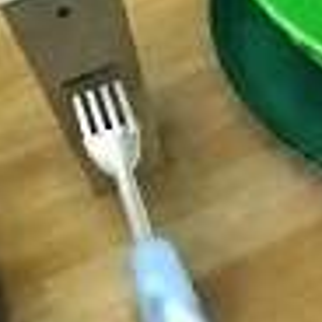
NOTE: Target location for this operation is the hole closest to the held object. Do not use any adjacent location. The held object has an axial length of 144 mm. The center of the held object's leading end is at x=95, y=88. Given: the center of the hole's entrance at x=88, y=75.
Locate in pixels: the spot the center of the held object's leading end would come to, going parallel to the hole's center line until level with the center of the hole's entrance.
x=92, y=80
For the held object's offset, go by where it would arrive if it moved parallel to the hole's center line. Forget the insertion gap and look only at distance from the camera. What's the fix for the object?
Move it toward the camera.
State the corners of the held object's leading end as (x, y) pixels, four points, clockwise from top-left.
x=70, y=95, x=120, y=78, x=121, y=81, x=71, y=98
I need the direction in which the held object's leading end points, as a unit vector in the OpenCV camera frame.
[-0.26, -0.90, 0.34]
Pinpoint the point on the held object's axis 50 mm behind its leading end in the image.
x=141, y=225
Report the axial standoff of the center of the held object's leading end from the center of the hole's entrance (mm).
3 mm
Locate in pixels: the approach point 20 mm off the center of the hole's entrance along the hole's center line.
x=108, y=122
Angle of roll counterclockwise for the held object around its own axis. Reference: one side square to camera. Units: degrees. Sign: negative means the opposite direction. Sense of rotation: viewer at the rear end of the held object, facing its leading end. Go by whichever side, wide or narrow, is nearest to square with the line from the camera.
+1
